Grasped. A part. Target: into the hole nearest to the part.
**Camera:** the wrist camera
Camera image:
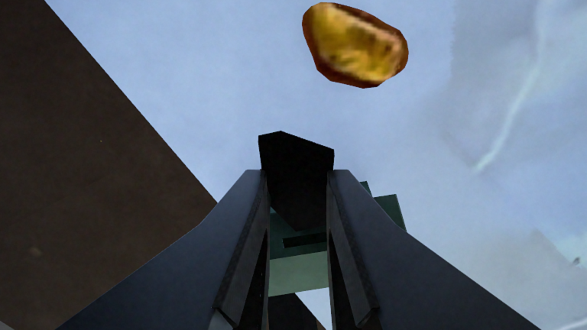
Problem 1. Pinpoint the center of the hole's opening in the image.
[314, 238]
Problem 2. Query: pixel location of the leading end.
[306, 228]
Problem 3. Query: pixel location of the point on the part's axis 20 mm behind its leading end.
[294, 183]
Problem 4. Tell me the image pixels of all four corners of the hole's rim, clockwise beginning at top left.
[282, 238], [344, 228], [346, 238], [283, 248]
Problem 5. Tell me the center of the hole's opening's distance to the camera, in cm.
13.6 cm
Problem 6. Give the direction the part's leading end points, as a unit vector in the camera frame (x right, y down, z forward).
[0.15, 0.63, 0.76]
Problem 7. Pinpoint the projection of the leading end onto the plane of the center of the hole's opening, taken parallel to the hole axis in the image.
[306, 232]
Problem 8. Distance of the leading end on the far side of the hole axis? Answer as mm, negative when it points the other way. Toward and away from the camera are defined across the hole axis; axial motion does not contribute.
2
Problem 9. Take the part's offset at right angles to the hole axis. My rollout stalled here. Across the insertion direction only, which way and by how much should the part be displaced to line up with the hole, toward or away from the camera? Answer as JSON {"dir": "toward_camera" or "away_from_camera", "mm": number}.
{"dir": "toward_camera", "mm": 2}
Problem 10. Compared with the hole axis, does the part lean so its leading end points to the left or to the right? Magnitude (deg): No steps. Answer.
4° right
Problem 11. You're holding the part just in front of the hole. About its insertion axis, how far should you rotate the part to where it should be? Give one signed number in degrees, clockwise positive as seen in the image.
-7°
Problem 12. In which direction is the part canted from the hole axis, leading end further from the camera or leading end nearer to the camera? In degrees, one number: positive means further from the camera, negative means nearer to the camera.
-8
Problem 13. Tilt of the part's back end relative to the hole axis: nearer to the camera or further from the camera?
Further
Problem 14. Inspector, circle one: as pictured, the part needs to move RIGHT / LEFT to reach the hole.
Right
